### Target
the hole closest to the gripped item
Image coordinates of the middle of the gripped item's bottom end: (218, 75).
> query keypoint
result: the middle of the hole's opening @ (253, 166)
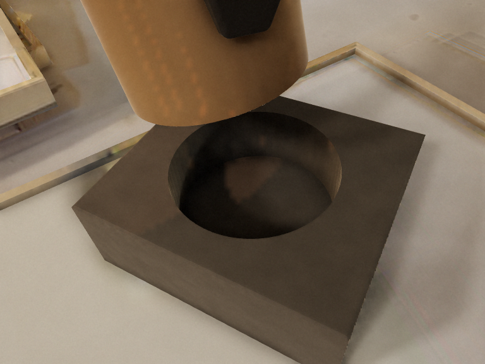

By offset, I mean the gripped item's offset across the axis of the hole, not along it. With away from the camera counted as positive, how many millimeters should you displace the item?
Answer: -19.9 mm
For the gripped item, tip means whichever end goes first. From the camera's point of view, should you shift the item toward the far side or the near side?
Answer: The near side
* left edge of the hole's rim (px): (167, 175)
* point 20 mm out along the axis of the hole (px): (250, 128)
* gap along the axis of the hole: 30.4 mm
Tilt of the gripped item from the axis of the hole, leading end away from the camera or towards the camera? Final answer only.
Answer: towards
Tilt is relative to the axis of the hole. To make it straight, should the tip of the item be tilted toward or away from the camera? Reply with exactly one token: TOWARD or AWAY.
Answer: AWAY
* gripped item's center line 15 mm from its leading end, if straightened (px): (213, 38)
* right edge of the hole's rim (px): (339, 157)
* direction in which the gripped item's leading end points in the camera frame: [0.24, 0.74, 0.63]
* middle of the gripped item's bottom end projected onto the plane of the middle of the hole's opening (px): (226, 135)
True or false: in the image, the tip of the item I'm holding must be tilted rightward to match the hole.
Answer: False
